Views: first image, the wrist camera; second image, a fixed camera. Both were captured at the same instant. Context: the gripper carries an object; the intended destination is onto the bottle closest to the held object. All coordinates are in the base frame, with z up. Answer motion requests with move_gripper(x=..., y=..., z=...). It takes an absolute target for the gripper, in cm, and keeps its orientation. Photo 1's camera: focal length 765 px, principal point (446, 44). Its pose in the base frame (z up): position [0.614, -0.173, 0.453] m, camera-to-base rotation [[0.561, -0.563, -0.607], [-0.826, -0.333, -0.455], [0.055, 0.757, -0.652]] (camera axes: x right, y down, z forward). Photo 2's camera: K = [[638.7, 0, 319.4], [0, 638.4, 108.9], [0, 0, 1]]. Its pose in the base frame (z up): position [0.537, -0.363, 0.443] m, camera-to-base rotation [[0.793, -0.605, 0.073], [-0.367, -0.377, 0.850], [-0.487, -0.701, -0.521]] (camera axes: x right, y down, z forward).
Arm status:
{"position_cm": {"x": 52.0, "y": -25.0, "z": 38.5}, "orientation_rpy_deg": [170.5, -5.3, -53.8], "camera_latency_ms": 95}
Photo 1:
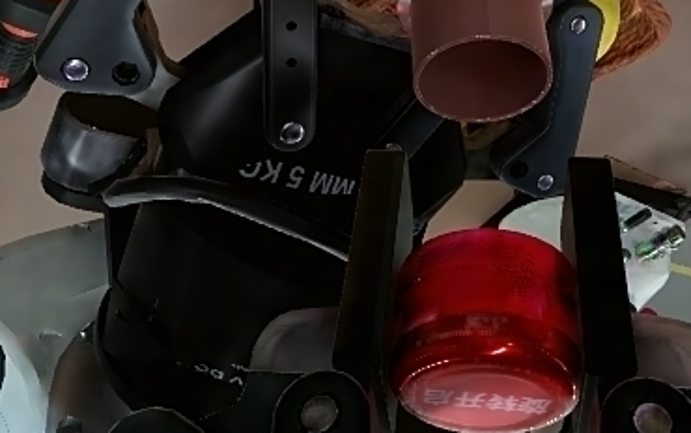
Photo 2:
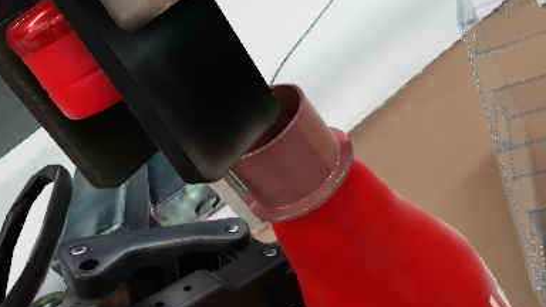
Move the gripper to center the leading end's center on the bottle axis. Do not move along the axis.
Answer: move_gripper(x=53.3, y=-24.3, z=38.5)
